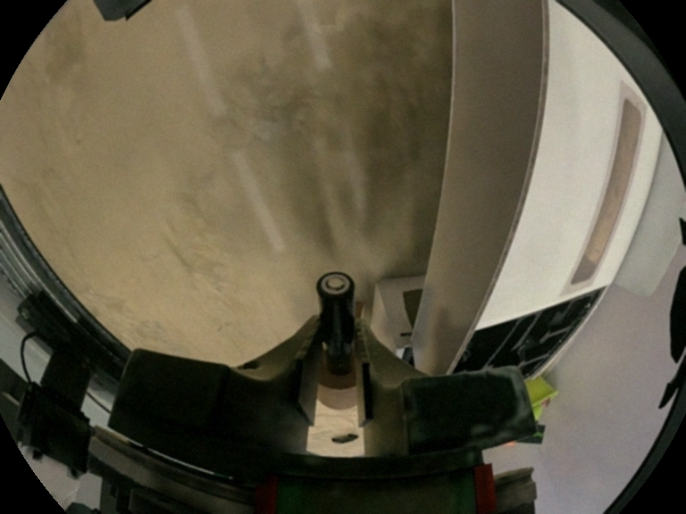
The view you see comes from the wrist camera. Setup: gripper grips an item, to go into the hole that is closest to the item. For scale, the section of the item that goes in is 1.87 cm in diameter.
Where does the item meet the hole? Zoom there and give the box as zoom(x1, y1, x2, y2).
zoom(270, 280, 410, 420)
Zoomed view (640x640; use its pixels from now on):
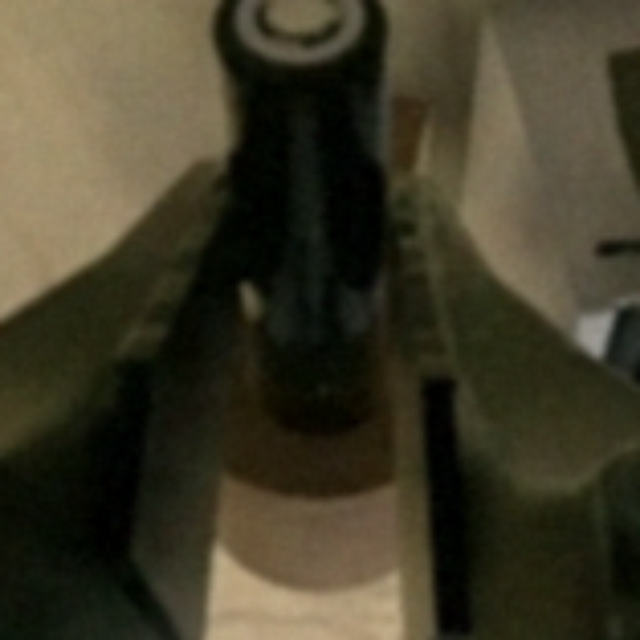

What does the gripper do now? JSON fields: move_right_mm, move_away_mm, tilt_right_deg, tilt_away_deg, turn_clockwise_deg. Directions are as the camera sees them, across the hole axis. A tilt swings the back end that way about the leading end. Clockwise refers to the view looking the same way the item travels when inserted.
{"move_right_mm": 0.3, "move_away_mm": -0.6, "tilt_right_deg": 1, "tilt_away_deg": 0, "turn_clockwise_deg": 0}

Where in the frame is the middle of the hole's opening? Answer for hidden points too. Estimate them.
[319, 371]

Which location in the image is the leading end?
[316, 346]

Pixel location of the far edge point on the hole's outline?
[317, 309]

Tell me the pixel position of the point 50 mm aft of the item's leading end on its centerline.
[306, 115]

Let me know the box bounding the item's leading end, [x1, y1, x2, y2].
[252, 293, 381, 402]

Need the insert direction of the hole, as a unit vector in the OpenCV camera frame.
[0.00, 0.79, 0.61]

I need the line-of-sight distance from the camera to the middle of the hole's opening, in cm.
17.7 cm

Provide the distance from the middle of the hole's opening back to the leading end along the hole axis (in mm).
6.3 mm

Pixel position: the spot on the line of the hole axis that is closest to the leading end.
[318, 350]

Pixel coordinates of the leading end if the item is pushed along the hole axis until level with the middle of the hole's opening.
[317, 367]

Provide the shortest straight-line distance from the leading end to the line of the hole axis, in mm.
0.7 mm
